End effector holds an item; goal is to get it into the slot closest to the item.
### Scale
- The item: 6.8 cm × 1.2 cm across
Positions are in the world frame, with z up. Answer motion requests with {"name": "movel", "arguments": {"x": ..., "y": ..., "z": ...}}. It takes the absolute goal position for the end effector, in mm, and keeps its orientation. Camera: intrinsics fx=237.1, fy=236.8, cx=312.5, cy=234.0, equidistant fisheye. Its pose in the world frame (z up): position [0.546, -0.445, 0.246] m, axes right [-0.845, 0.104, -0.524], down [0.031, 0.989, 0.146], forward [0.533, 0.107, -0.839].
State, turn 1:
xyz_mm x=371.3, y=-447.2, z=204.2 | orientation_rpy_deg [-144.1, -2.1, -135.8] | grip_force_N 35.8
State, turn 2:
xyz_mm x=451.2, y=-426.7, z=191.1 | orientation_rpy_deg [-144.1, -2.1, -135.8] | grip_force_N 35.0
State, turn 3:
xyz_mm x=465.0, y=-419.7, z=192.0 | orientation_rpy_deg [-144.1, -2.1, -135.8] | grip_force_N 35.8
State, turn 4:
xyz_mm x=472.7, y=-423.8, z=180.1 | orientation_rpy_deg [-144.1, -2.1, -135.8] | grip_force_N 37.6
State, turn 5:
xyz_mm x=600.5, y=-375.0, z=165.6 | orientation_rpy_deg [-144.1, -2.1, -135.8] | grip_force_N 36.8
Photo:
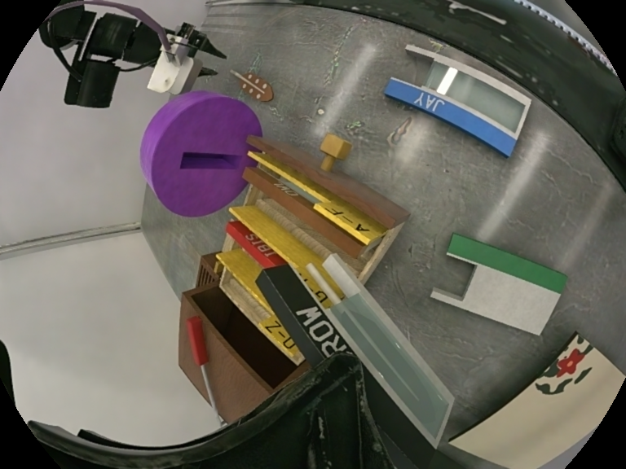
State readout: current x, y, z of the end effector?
x=600.5, y=-375.0, z=165.6
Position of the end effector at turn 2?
x=451.2, y=-426.7, z=191.1
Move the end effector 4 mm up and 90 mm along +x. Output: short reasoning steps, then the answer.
Now at x=600.5, y=-375.0, z=165.6
Move by x=90.0, y=0.0, z=4.0
x: 600.5 + 90.0 = 690.5
y: -375.0 + 0.0 = -375.0
z: 165.6 + 4.0 = 169.6
=> {"name": "movel", "arguments": {"x": 690.5, "y": -375.0, "z": 169.6}}
